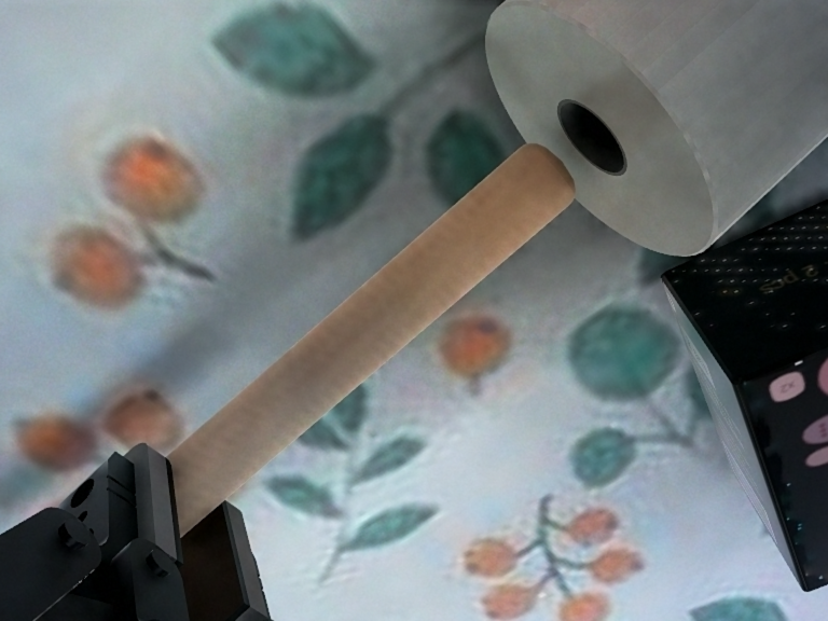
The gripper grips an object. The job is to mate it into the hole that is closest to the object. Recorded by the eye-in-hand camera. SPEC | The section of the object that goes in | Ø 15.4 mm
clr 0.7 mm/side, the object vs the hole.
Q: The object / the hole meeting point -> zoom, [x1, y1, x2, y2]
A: [310, 40, 670, 400]
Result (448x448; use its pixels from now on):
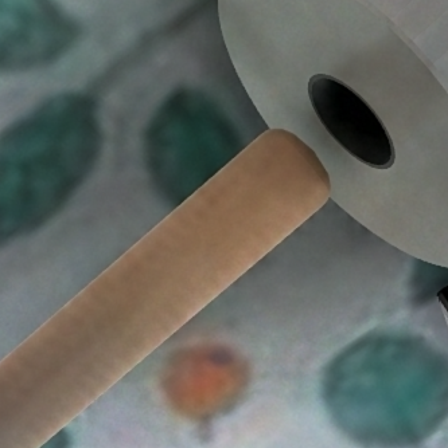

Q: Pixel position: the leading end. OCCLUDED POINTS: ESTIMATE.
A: (313, 150)

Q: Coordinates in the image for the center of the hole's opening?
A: (350, 122)

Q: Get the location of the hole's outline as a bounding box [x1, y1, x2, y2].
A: [311, 78, 391, 165]

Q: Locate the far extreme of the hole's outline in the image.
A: (334, 136)

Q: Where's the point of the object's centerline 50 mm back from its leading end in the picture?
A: (84, 349)

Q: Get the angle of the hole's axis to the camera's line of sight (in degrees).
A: 67°

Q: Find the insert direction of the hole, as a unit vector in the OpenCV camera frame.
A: [0.74, -0.66, 0.14]

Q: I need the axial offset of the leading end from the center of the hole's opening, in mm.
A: 3.4 mm

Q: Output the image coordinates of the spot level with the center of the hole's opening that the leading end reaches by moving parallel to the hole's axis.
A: (328, 137)

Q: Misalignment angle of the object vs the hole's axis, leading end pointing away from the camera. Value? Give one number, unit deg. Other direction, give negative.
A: -15

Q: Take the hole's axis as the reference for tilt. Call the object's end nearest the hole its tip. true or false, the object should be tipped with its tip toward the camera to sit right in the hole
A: false

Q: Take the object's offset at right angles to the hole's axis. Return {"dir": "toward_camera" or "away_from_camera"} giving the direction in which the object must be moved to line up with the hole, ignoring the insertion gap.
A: {"dir": "toward_camera"}
